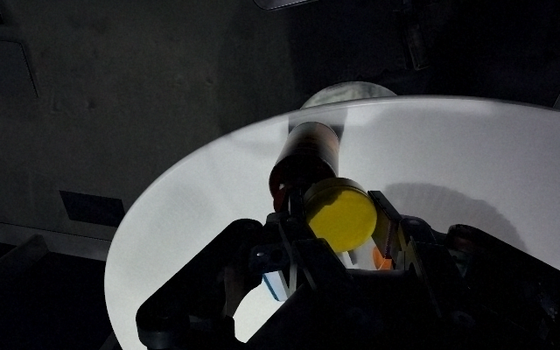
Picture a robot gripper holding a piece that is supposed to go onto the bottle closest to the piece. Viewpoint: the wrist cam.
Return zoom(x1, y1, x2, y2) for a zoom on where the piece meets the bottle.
zoom(210, 120, 420, 330)
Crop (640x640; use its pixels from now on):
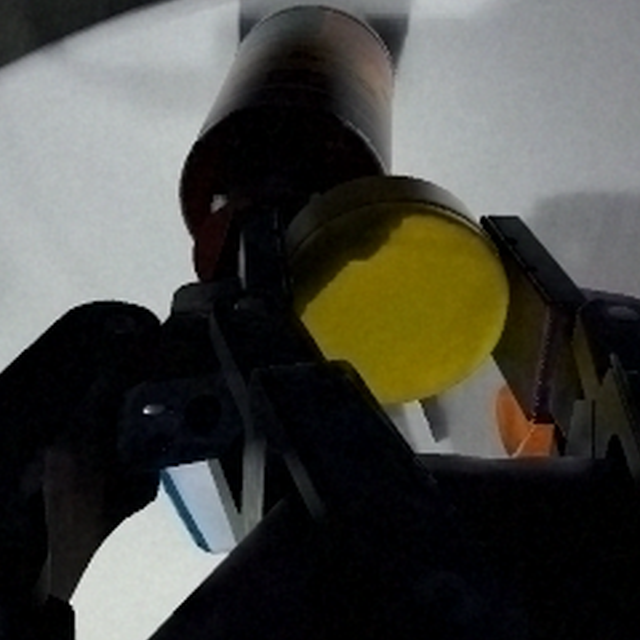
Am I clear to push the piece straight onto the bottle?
Not yet. Tilt the piece's back end 10° left and 4° farther from the camera, pivoting on its leading end. Shift the piece 2.18 cm left and 1.11 cm farther from the camera. Then push it straight on.
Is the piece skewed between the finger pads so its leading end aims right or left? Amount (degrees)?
0°
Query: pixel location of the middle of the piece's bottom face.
(380, 270)
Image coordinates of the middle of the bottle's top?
(268, 263)
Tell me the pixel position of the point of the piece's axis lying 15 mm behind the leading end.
(395, 316)
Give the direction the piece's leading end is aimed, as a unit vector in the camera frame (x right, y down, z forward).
[0.00, -0.41, 0.91]
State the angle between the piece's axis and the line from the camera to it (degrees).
33°
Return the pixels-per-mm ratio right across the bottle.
4.8
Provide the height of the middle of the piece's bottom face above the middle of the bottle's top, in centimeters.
1.25 cm
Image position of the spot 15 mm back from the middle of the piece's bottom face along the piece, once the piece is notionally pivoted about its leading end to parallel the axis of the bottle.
(378, 320)
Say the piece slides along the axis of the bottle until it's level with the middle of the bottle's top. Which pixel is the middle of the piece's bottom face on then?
(381, 235)
